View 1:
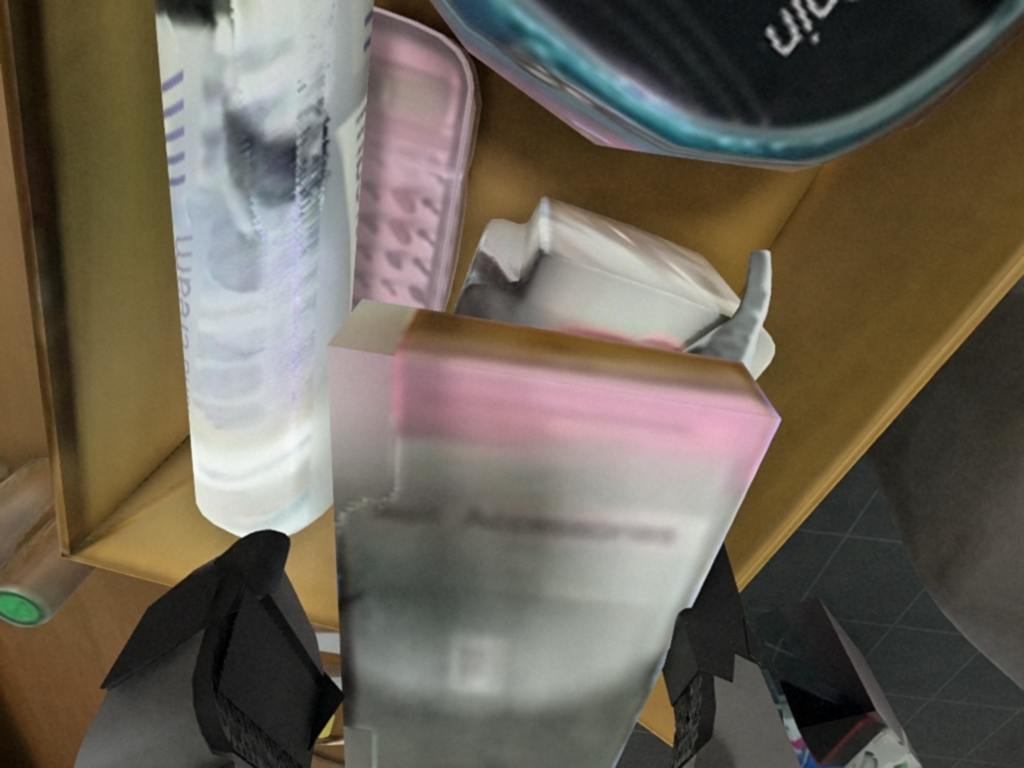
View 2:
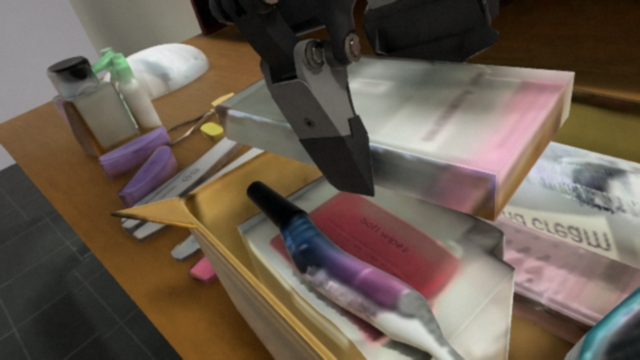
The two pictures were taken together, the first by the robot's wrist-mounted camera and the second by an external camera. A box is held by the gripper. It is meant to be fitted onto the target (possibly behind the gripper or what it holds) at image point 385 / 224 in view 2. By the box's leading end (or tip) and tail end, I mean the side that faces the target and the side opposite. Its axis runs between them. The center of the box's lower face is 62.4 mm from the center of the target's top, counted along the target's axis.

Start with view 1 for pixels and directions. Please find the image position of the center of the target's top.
[513, 444]
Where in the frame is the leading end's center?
[504, 583]
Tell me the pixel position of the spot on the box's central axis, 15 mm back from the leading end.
[500, 638]
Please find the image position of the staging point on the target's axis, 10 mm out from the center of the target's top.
[512, 462]
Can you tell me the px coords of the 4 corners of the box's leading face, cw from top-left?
[362, 298], [745, 355], [586, 745], [361, 717]
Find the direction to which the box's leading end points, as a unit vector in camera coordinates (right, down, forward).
[0.04, -0.51, 0.86]
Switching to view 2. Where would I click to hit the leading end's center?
[377, 128]
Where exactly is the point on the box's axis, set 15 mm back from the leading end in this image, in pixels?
[372, 99]
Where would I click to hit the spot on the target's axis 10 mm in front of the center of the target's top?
[383, 210]
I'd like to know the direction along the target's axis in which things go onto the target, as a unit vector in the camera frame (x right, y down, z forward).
[0.21, 0.79, 0.58]
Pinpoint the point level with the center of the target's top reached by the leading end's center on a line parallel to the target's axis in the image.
[391, 226]
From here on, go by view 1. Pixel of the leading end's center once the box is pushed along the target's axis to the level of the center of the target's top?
[516, 435]
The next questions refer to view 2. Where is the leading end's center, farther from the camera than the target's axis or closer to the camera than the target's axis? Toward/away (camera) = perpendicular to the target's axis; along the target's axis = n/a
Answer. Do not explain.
closer
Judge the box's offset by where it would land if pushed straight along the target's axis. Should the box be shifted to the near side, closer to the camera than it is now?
No
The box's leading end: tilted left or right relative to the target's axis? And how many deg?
right, 0.3 deg
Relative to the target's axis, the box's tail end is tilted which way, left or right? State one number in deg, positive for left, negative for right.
0.3
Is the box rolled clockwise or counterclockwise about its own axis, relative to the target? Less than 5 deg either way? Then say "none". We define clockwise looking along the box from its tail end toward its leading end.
counterclockwise
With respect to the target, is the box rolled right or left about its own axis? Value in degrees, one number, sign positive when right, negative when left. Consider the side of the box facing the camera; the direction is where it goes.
13.0
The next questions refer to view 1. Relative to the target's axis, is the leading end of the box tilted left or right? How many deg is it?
left, 0.5 deg
